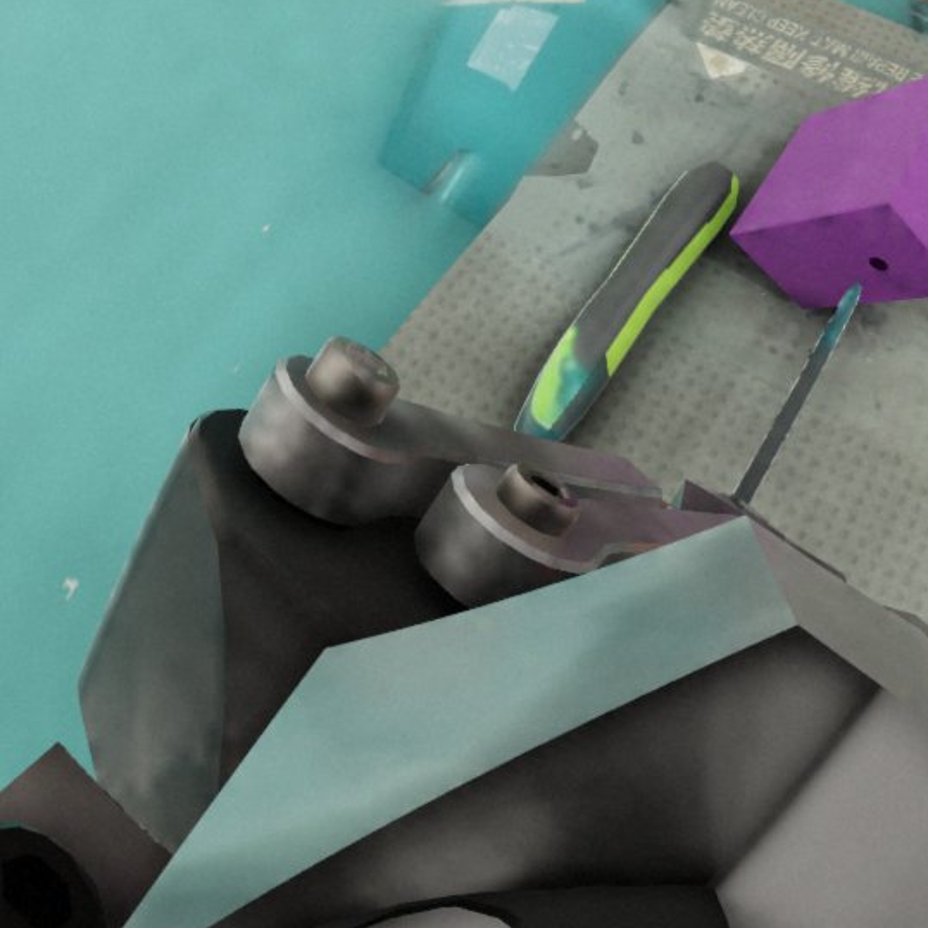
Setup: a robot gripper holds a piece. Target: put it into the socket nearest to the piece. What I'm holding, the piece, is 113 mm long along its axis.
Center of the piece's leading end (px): (857, 286)
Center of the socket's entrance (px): (878, 264)
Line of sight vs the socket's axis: 59°
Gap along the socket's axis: 6.5 mm
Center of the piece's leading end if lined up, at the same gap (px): (867, 285)
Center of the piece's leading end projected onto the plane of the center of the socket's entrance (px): (868, 264)
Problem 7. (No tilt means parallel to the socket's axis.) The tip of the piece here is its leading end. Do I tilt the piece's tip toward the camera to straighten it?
Yes.
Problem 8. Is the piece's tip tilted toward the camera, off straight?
No.
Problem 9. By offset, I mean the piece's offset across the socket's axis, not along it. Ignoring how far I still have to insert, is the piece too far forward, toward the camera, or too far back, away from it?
It's too far back.
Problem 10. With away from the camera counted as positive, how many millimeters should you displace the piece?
-2.1 mm
